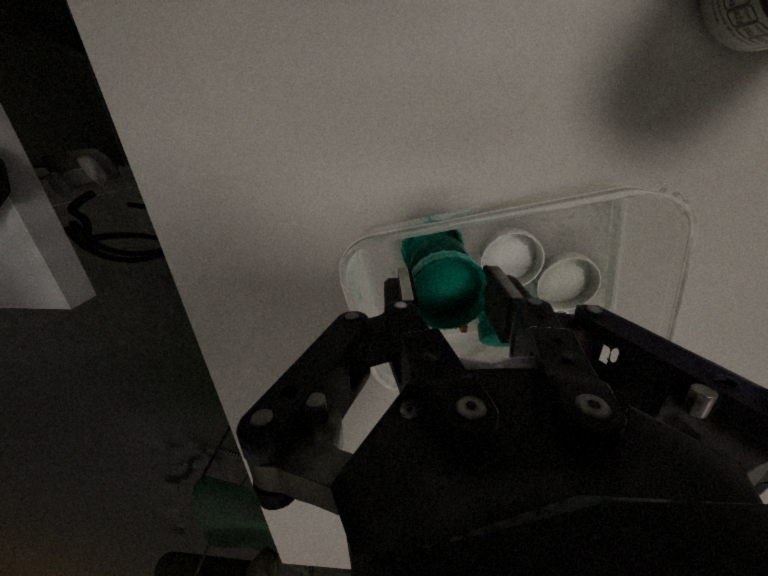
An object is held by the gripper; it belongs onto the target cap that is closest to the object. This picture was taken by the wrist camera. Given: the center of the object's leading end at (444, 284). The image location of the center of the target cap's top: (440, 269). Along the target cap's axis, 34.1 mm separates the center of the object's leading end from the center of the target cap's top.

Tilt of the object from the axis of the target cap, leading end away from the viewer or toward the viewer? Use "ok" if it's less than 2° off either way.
ok
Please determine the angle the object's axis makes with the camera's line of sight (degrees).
28°
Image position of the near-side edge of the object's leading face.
(438, 249)
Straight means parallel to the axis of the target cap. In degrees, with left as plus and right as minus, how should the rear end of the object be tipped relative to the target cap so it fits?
+5°
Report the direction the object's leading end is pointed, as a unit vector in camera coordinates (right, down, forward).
[0.00, -0.45, 0.89]
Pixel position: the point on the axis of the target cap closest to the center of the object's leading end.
(445, 296)
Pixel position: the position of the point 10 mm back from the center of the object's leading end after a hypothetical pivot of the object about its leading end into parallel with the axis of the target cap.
(446, 294)
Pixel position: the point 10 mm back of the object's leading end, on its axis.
(447, 293)
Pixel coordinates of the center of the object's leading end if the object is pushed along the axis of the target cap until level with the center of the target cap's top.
(440, 259)
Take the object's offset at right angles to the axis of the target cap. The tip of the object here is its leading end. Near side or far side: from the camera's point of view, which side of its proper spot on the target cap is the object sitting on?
Near side
